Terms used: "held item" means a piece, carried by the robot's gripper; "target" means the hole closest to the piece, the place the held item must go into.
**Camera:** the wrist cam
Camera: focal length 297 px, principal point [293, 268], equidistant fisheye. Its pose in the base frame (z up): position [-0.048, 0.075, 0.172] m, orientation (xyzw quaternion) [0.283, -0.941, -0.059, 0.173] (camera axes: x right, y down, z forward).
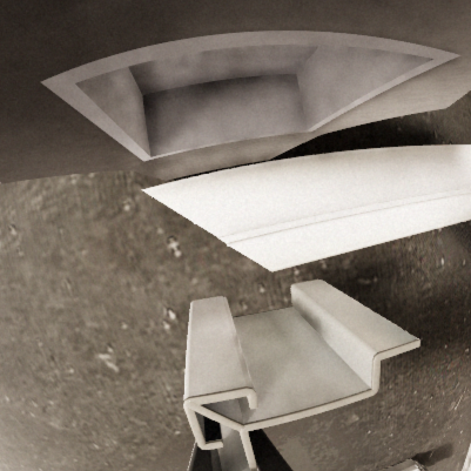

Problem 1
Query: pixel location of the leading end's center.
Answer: [276, 318]

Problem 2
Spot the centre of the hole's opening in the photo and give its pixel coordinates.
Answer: [245, 111]

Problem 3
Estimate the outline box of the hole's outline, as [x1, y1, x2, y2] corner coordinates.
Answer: [74, 59, 434, 157]

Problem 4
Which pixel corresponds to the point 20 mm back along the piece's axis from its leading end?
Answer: [284, 379]

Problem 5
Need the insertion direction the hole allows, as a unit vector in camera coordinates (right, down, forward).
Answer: [-0.17, -0.95, -0.27]

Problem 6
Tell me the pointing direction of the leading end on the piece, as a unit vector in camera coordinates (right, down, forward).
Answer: [-0.09, -0.97, -0.23]

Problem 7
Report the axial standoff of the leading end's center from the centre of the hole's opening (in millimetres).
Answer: 51.1

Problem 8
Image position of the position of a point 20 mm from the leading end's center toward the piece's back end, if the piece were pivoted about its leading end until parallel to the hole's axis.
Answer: [289, 377]

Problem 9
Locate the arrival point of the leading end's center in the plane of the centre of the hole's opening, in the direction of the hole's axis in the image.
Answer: [237, 121]

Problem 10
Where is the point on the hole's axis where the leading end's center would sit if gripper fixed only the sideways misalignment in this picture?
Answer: [287, 327]

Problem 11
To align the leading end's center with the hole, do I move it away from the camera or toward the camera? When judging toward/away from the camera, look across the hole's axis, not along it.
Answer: toward

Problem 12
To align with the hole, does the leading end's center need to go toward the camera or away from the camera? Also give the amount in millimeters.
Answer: 7.1 mm toward

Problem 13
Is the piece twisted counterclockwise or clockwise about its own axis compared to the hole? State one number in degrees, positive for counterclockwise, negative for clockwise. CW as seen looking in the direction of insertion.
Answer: 0.2

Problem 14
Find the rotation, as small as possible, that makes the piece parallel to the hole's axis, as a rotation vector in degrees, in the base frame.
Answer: [0, 0, 5]

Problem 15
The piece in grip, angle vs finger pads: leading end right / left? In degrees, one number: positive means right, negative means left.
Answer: -0.3

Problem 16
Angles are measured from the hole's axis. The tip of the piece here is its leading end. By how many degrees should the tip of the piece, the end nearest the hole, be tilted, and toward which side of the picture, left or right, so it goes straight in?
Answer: 5.1° to the left

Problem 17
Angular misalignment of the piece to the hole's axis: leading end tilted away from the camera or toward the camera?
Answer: away

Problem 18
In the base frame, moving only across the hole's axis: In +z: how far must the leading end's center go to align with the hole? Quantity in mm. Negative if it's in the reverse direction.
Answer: 7.4
